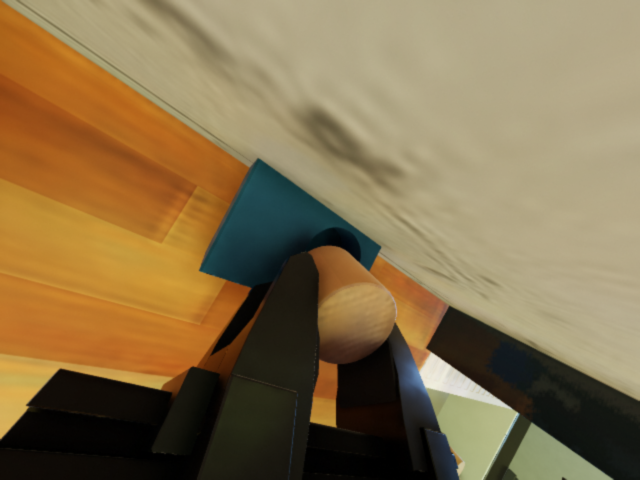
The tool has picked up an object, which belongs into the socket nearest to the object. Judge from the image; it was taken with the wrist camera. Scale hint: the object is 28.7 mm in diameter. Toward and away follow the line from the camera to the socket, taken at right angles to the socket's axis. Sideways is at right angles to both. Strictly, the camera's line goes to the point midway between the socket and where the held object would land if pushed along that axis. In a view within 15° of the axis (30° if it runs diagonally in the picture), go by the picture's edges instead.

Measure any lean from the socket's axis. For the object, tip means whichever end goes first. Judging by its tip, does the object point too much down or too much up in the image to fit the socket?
up

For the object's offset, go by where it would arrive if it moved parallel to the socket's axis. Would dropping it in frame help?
No

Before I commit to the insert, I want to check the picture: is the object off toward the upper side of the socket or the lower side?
It's off toward the lower side in the picture.

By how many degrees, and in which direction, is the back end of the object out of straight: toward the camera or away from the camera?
3°, toward the camera

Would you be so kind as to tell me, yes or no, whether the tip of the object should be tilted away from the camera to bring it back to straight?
No

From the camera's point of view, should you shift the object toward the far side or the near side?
The far side
